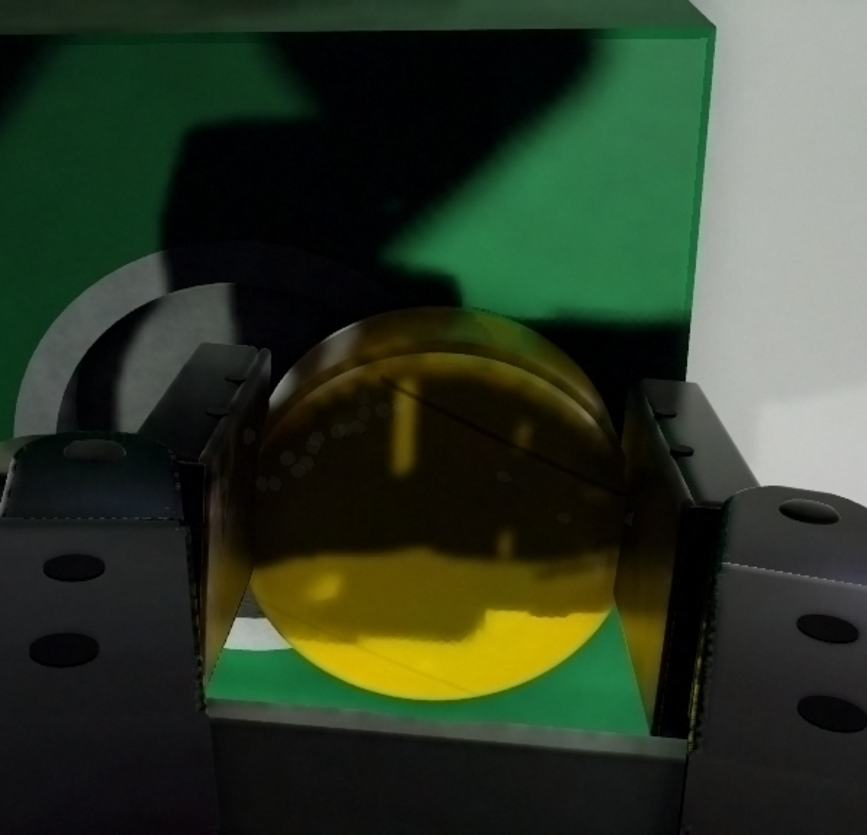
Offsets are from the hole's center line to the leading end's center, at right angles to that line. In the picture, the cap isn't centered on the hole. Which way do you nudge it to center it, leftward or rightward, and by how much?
Leftward, 20.6 mm
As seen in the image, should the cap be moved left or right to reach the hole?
Left
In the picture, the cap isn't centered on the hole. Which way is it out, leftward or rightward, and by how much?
Rightward, 20.6 mm
